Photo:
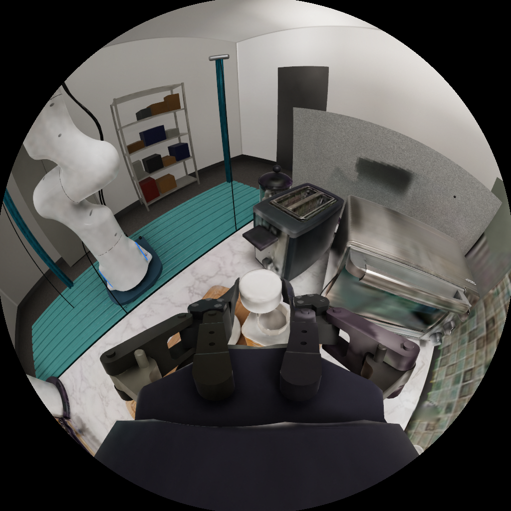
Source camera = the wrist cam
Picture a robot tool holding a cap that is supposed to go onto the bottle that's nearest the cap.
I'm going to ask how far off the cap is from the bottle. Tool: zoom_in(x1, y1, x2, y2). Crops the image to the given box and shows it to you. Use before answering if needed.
zoom_in(200, 250, 310, 360)
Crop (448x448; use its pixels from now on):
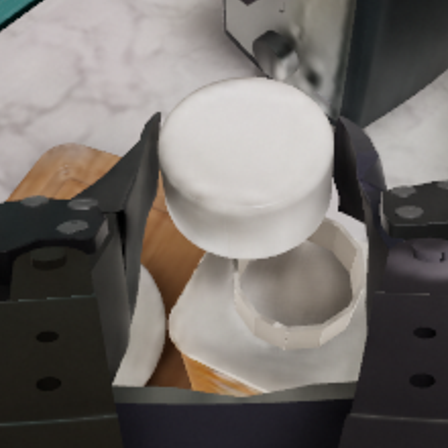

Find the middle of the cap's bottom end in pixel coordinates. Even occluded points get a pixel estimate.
(248, 190)

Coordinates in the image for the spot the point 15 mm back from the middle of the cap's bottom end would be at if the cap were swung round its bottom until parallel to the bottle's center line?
(248, 160)

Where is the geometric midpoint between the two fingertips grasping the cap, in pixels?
(247, 158)

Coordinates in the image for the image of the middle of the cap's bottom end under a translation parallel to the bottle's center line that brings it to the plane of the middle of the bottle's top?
(248, 229)

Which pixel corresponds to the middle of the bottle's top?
(299, 269)

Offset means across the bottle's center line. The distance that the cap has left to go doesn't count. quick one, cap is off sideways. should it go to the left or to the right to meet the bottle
to the right

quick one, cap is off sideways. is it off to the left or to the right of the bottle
to the left

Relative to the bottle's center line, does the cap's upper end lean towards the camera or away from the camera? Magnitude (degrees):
7.1 deg away

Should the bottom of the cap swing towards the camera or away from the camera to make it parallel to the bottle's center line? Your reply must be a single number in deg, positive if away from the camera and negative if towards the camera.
7.1

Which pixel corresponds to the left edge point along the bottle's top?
(231, 264)

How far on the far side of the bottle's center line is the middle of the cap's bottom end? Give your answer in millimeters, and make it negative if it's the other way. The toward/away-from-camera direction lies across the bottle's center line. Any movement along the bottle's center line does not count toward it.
11.1

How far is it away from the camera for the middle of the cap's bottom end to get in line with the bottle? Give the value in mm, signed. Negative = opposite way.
-11.1

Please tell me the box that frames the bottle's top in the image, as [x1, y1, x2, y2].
[233, 211, 366, 332]

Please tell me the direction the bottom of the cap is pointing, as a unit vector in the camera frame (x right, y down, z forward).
[0.04, 0.76, 0.65]
